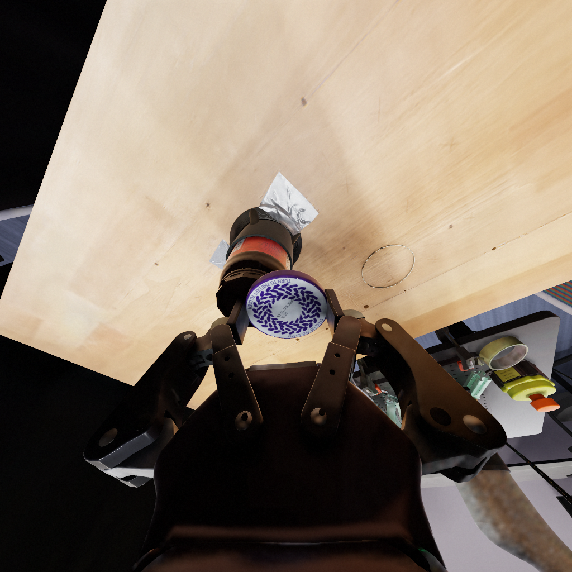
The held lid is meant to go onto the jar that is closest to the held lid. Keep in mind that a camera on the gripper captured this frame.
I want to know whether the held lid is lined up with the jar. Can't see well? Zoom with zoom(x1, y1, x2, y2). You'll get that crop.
zoom(150, 150, 420, 420)
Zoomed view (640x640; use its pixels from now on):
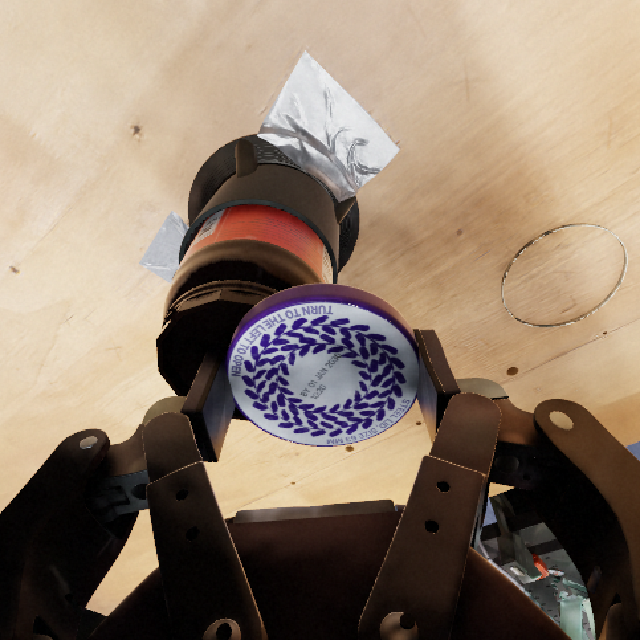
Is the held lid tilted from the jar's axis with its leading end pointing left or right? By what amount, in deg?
left, 0.1 deg
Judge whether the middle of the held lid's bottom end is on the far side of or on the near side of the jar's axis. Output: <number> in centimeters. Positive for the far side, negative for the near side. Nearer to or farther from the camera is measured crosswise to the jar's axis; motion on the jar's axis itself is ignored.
-1.18
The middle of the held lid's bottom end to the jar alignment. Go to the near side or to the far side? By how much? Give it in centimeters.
far side, 1.18 cm
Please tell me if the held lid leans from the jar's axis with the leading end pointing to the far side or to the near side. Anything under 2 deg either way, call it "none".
none
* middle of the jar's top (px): [236, 367]
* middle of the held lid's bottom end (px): [323, 363]
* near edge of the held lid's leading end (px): [341, 282]
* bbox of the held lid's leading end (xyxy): [230, 281, 417, 427]
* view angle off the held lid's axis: 40.3 deg
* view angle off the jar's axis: 43.4 deg
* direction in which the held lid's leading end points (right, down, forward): [0.01, -0.57, 0.82]
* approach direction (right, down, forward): [0.01, -0.59, 0.81]
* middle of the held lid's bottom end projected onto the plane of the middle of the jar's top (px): [323, 354]
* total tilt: 1.2 deg
